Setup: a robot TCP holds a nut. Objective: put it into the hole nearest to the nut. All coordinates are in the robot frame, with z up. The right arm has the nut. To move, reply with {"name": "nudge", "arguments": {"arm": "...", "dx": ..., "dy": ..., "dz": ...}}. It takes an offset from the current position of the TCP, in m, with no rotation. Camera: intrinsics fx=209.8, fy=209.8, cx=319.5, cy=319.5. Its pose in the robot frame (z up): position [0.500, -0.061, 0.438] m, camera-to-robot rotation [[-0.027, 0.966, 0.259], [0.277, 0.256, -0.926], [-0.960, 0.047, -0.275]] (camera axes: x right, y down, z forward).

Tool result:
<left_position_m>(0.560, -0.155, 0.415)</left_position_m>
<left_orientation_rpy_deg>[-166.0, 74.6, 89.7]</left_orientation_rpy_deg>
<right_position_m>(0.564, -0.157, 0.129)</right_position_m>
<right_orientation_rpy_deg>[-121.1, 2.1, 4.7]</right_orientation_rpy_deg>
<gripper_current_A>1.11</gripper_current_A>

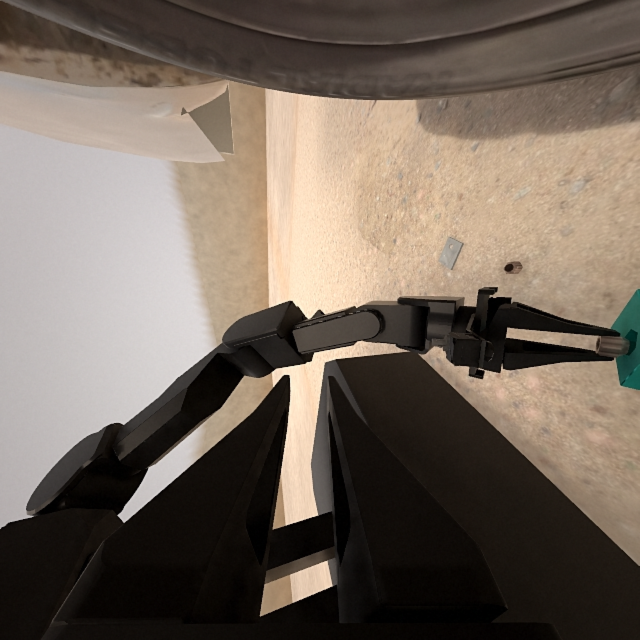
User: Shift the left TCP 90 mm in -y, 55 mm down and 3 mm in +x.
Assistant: {"name": "nudge", "arguments": {"arm": "left", "dx": 0.003, "dy": -0.090, "dz": -0.055}}
